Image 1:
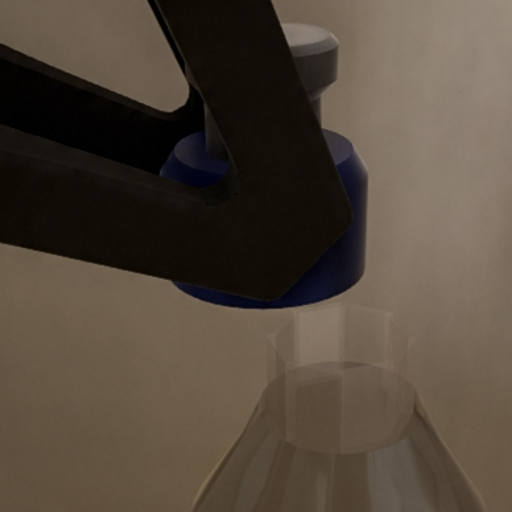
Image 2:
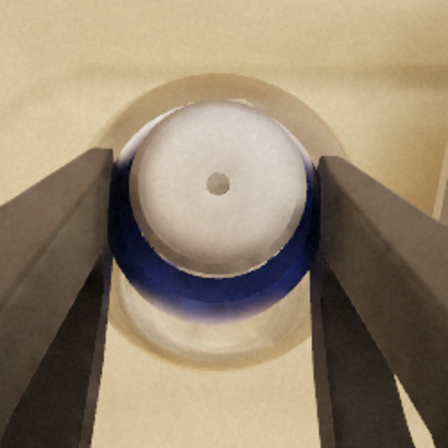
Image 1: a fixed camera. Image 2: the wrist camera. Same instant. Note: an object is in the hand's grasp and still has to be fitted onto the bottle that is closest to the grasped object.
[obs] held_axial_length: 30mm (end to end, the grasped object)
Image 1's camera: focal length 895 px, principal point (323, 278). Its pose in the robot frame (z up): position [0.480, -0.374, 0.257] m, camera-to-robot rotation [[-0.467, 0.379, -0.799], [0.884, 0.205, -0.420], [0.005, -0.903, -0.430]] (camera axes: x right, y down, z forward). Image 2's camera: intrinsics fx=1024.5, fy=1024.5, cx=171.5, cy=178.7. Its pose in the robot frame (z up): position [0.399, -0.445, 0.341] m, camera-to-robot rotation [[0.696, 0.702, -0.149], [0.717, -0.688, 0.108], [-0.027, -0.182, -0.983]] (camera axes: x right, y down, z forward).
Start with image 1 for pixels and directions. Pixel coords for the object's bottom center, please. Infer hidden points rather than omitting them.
(266, 262)
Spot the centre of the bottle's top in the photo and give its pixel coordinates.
(341, 336)
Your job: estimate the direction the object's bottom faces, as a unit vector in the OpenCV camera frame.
[-0.01, 0.90, 0.44]
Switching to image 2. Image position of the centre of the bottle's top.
(221, 166)
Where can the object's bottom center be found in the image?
(211, 224)
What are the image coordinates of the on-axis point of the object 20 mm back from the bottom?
(215, 199)
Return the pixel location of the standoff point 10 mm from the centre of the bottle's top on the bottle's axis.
(223, 151)
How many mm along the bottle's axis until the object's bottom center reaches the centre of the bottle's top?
12.0 mm
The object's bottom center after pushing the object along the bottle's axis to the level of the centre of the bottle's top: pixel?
(210, 236)
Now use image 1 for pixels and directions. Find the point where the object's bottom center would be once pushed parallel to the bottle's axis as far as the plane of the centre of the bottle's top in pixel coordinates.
(268, 341)
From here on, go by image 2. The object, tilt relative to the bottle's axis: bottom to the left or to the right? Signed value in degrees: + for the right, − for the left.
-1
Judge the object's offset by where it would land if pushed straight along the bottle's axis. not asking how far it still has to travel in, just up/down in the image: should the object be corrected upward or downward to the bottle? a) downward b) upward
b
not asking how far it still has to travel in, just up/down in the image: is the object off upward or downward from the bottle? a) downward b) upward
a
